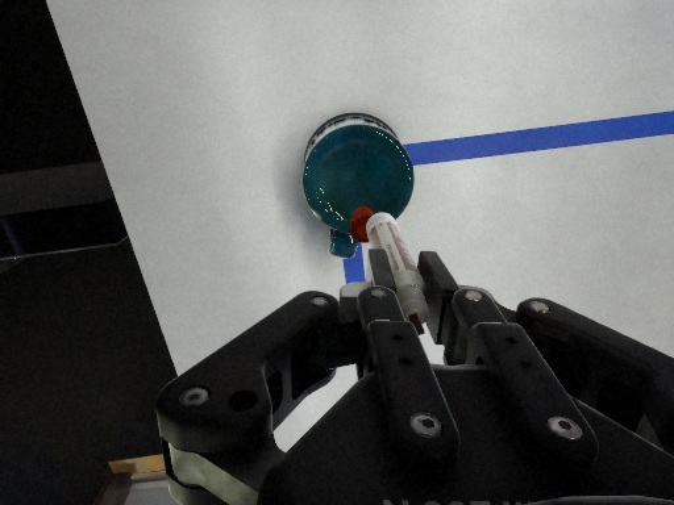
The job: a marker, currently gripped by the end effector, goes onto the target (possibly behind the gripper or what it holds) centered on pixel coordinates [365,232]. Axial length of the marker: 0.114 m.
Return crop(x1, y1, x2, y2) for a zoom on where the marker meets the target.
crop(330, 180, 470, 320)
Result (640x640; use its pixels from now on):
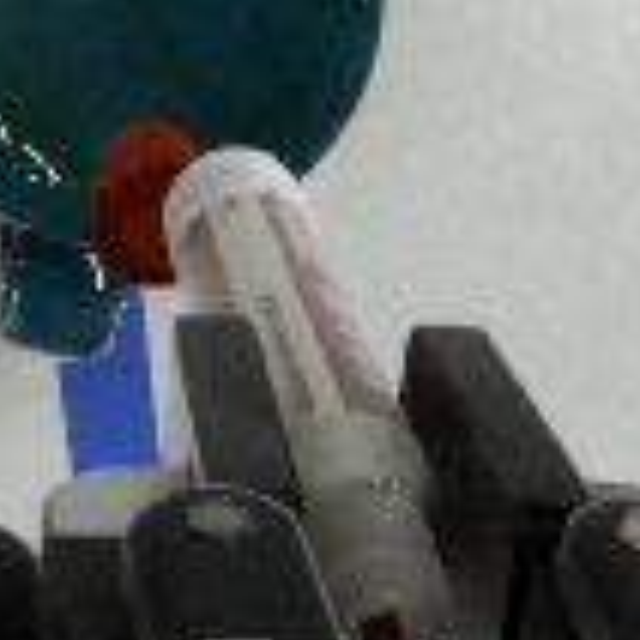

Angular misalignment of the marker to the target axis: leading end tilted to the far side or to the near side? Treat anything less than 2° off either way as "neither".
neither
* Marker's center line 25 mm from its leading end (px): [257, 281]
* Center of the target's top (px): [162, 239]
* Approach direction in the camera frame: [-0.01, -0.39, 0.92]
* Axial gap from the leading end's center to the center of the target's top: 0.3 mm
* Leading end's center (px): [232, 214]

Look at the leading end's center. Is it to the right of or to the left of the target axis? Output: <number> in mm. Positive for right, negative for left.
+9.5

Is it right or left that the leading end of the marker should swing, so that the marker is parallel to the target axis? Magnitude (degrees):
Right, 0.6°
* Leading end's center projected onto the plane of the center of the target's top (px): [232, 213]
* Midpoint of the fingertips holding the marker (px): [317, 420]
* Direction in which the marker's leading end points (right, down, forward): [-0.01, -0.37, 0.93]
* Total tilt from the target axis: 1.5°
